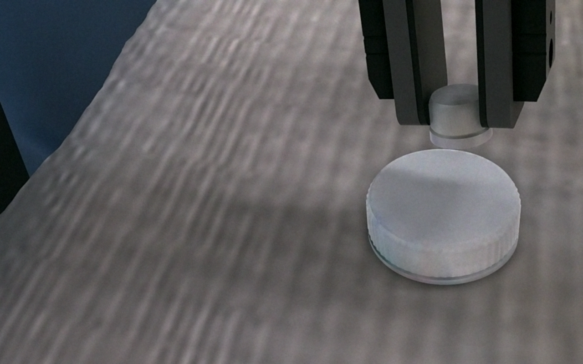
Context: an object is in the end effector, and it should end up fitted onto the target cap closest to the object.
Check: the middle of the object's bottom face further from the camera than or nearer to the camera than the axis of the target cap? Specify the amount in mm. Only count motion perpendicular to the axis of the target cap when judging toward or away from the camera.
3 mm nearer

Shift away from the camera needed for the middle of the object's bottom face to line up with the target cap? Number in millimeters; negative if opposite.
3

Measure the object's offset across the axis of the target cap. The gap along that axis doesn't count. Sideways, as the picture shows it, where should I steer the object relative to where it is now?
Further left

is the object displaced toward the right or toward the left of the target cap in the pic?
toward the right

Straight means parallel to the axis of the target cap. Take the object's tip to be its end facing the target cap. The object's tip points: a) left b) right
b

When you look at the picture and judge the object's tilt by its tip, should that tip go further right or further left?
The tip should go further left.

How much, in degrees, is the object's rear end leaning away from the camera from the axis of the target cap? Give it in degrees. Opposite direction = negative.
12.0

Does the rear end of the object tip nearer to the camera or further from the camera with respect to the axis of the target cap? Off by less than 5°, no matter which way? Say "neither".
Further
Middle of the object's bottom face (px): (461, 135)
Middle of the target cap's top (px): (442, 193)
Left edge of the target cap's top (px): (367, 191)
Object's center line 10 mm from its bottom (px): (457, 95)
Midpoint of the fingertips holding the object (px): (461, 82)
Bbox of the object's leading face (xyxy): [430, 122, 492, 149]
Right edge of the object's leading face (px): (492, 132)
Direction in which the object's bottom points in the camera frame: [0.18, 0.87, 0.47]
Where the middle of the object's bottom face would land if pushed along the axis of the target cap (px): (458, 201)
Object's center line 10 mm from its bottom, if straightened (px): (462, 100)
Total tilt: 13.8°
